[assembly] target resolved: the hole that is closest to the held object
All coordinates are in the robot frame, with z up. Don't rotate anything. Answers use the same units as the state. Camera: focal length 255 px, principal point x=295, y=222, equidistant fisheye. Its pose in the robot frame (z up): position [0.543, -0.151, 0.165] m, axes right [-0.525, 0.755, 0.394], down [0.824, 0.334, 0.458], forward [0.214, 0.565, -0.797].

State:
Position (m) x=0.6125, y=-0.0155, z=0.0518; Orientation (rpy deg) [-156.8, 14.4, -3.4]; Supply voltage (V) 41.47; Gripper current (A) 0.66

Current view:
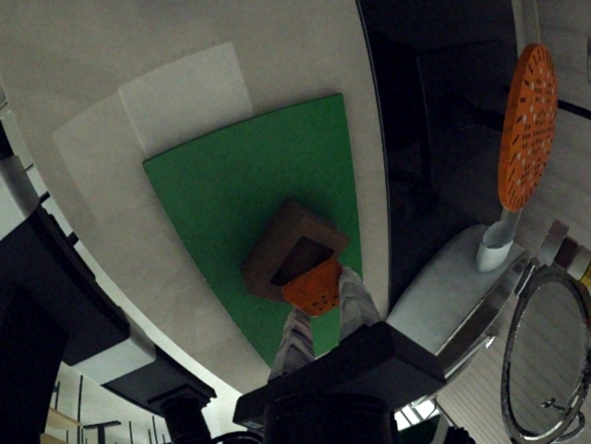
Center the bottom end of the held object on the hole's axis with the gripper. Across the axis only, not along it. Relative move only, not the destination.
x=-0.0004, y=-0.0073, z=0.0000
